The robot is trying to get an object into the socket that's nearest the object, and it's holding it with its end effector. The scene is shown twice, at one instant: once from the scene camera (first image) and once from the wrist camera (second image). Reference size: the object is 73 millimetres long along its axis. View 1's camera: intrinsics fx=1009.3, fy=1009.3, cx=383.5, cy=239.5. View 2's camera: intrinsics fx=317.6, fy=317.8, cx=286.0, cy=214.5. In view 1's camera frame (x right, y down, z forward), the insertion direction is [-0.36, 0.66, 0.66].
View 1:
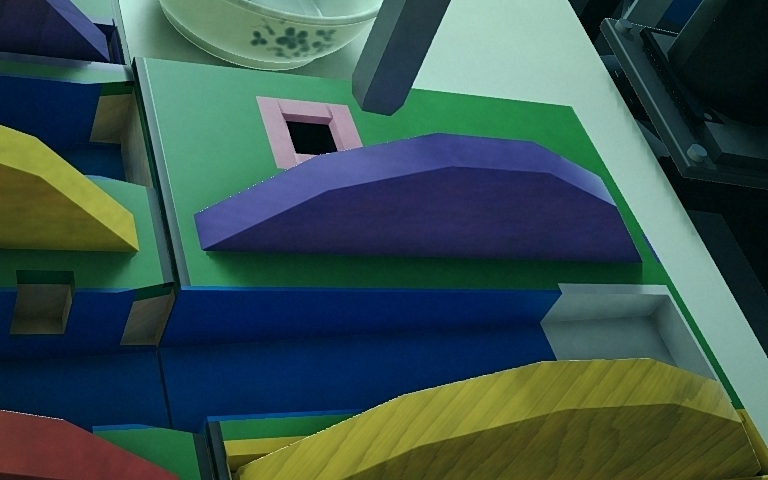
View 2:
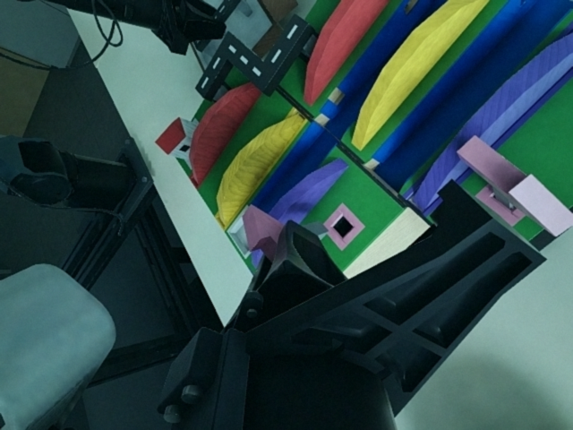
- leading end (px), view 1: [371, 105]
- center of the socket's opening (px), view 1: [314, 135]
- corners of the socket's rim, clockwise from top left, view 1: [283, 114], [331, 119], [345, 155], [295, 151]
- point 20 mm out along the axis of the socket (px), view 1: [342, 69]
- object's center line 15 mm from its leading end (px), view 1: [396, 47]
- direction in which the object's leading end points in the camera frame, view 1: [-0.37, 0.78, 0.50]
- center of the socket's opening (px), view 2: [342, 226]
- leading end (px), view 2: [321, 230]
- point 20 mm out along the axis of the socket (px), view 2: [328, 224]
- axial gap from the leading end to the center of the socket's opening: 14 mm
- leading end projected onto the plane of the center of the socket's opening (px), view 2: [331, 231]
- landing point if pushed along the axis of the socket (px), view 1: [350, 149]
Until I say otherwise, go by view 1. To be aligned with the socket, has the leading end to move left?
yes
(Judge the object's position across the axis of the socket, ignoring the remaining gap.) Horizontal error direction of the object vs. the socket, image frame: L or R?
R
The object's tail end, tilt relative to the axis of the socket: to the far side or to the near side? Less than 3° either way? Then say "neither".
far side
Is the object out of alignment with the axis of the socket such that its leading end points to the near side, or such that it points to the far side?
near side
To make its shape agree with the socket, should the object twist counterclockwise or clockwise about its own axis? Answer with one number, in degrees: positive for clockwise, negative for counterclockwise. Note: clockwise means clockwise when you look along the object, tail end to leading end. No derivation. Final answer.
-2
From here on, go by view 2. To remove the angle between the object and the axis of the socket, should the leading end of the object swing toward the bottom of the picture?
yes
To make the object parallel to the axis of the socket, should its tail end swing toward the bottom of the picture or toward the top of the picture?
up
